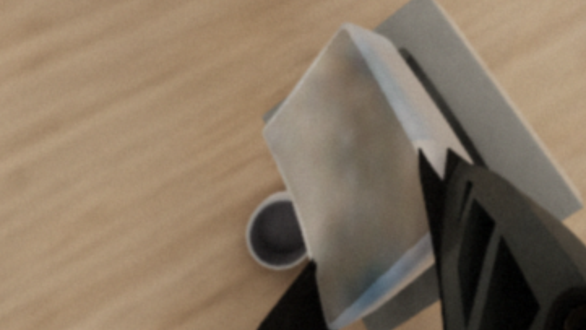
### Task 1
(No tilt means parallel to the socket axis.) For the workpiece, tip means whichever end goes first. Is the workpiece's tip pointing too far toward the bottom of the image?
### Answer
Yes
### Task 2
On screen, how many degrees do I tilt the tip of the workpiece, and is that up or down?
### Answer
5.1°, up
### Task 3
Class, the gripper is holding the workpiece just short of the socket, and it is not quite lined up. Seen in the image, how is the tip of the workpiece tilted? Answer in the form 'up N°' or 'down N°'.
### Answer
down 5.1°
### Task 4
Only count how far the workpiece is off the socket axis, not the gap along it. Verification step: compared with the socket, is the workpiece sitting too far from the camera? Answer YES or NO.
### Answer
NO
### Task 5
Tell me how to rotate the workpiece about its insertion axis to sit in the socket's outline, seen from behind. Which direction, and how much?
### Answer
Clockwise, 3.4 degrees
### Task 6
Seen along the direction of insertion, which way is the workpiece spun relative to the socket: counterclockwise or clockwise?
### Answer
It's spun counterclockwise.
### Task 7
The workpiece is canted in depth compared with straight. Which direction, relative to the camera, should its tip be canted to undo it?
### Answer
Away from the camera
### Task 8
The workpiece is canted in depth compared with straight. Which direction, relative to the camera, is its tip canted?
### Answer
Toward the camera
